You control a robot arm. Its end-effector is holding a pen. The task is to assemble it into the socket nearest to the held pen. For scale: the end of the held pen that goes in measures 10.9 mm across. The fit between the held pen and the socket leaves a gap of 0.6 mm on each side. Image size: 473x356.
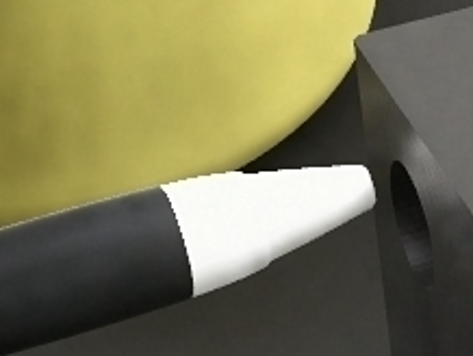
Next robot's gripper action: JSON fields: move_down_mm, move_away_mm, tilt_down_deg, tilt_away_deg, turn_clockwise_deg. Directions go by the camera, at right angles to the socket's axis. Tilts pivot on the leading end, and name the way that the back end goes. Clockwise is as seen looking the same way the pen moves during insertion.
{"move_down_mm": 4.4, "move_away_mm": -0.1, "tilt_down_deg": -2, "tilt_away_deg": 0, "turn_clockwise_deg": 0}
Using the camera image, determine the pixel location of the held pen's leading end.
(369, 185)
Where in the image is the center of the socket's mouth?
(412, 224)
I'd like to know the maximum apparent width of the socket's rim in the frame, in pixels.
133 px
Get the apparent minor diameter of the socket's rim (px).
29 px
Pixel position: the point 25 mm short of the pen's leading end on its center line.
(103, 262)
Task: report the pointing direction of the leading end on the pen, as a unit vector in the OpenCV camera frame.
[0.93, -0.27, 0.25]
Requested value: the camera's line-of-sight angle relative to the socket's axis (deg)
77 degrees
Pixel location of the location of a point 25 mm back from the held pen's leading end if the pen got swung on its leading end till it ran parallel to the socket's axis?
(101, 255)
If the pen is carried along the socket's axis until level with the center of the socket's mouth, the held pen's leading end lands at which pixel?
(399, 177)
